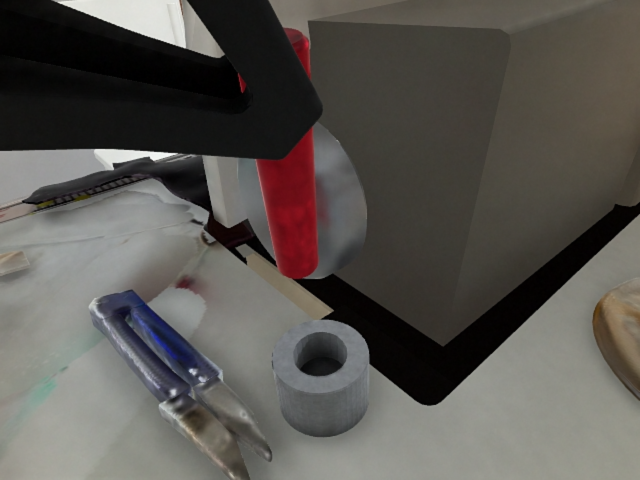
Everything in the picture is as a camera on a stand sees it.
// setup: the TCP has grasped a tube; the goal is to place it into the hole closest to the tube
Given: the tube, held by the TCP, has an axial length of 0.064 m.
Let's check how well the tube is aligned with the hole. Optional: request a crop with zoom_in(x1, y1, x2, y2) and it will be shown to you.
zoom_in(170, 110, 530, 470)
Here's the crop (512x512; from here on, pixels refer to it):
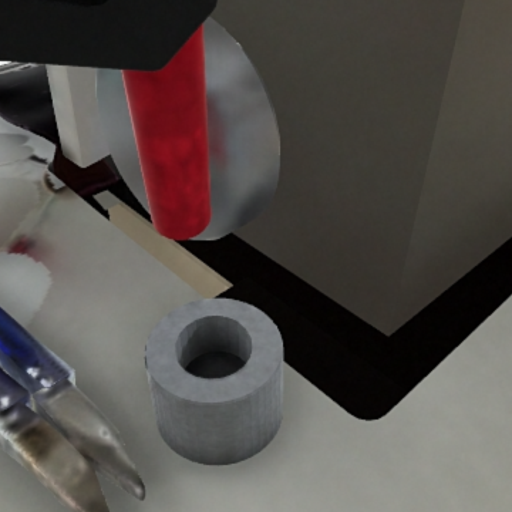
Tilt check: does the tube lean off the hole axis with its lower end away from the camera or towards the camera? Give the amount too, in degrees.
away, 11°
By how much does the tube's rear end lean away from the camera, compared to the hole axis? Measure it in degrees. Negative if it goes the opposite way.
-11
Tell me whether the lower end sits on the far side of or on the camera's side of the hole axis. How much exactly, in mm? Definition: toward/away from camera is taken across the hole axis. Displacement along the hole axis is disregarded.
far side, 8.4 mm
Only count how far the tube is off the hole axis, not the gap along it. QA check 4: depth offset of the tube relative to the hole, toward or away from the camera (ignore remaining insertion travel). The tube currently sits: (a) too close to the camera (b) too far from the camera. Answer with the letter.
b
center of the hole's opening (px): (213, 345)
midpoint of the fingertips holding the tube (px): (175, 8)
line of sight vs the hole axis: 43°
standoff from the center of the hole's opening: 29.9 mm
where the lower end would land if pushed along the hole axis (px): (193, 320)
